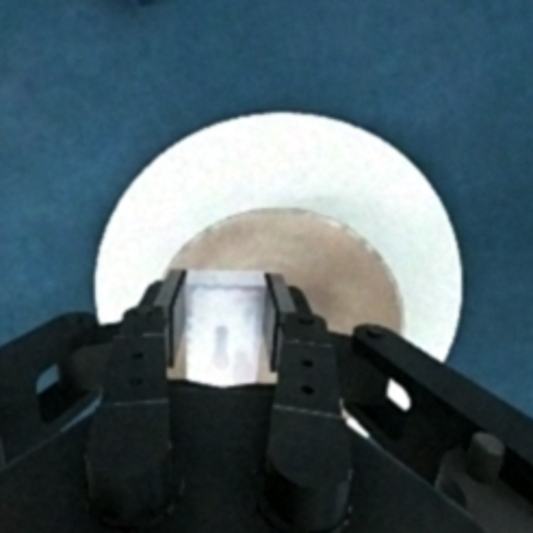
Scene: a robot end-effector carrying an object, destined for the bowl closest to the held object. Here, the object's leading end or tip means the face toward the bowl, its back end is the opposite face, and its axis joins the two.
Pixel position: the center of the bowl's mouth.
[275, 335]
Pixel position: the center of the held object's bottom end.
[223, 326]
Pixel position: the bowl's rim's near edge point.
[266, 213]
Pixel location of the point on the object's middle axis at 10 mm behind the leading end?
[222, 341]
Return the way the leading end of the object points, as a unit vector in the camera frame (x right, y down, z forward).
[0.04, -0.46, 0.89]
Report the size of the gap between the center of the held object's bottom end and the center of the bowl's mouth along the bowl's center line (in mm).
12
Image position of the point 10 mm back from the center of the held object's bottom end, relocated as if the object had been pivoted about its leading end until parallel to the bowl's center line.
[222, 336]
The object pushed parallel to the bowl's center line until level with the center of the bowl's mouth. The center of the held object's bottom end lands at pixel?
[224, 316]
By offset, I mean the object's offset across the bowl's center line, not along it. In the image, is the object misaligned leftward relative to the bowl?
Yes
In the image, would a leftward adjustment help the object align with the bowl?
No
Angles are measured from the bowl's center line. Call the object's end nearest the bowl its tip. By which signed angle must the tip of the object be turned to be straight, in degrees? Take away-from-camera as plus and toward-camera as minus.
+14.0°
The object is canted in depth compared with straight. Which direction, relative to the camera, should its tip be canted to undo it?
Away from the camera
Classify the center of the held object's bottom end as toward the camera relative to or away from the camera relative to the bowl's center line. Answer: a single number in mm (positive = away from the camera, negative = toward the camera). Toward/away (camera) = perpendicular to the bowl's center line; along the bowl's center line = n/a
-11
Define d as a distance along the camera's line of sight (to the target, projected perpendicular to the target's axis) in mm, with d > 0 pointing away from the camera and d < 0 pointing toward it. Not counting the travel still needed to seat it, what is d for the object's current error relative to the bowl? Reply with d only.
-11
